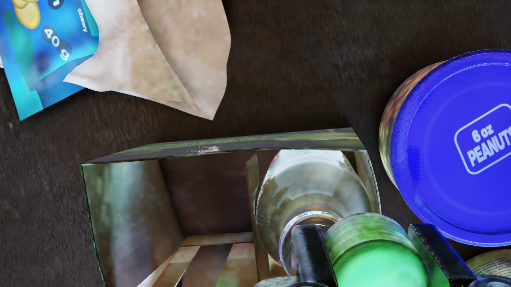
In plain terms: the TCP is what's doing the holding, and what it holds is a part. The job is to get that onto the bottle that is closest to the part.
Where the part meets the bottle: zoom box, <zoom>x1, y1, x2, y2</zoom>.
<zoom>230, 7, 510, 287</zoom>
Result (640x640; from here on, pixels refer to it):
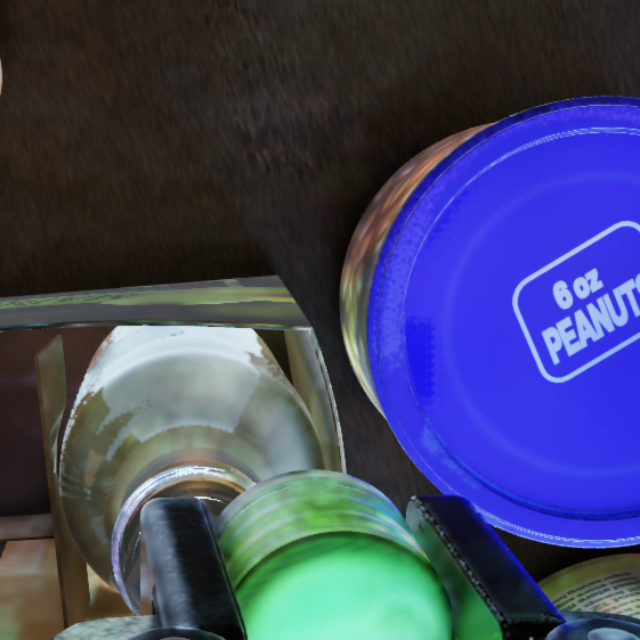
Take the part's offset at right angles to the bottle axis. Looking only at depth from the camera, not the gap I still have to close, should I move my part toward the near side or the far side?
Toward the far side.
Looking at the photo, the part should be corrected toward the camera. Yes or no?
No
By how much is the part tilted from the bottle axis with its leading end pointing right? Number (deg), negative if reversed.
-2
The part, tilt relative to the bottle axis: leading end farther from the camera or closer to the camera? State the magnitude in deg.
closer, 10°
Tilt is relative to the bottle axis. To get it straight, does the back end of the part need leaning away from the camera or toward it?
Toward the camera
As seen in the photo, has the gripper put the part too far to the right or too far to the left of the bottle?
It has put it too far to the right.
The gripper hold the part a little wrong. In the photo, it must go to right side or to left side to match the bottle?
Left side
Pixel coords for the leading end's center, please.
(307, 569)
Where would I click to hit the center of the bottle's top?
(204, 592)
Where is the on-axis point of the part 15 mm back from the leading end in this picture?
(332, 630)
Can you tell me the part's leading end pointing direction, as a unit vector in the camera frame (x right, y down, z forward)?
[-0.01, -0.26, 0.97]
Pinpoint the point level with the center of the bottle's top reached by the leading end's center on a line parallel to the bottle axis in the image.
(295, 539)
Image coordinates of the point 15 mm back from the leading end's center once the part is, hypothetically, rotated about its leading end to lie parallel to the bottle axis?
(321, 608)
